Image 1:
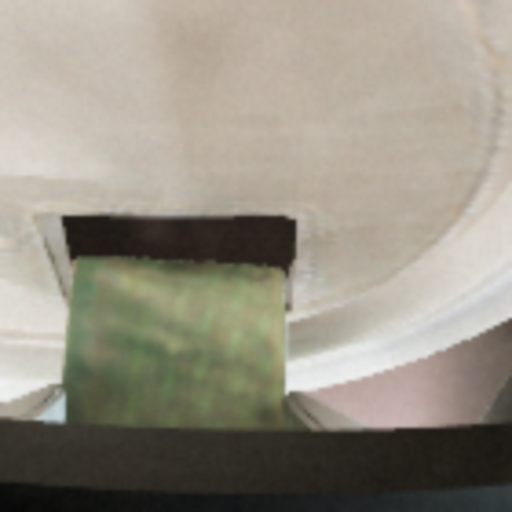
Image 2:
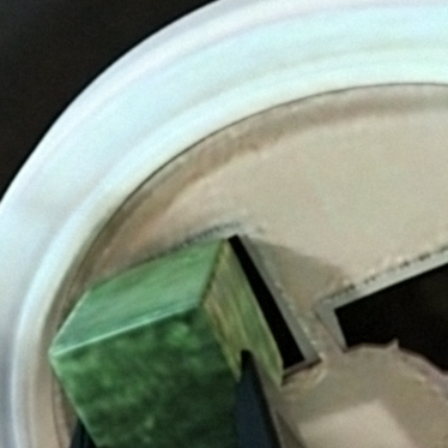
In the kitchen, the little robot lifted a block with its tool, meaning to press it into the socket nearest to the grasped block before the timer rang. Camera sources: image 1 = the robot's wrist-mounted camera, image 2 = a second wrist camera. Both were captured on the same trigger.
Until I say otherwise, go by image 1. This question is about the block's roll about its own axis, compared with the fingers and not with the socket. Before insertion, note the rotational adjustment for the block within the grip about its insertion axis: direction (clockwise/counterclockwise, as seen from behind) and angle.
Counterclockwise, 2°
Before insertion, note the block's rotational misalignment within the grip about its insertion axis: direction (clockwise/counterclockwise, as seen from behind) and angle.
Clockwise, 2°
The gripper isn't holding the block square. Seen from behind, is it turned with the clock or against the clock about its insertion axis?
It's turned with the clock.
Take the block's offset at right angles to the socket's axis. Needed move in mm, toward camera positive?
3.7 mm
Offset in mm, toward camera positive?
-3.7 mm
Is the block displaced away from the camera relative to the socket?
Yes
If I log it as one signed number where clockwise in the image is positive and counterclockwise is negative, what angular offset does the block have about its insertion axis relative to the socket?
7°
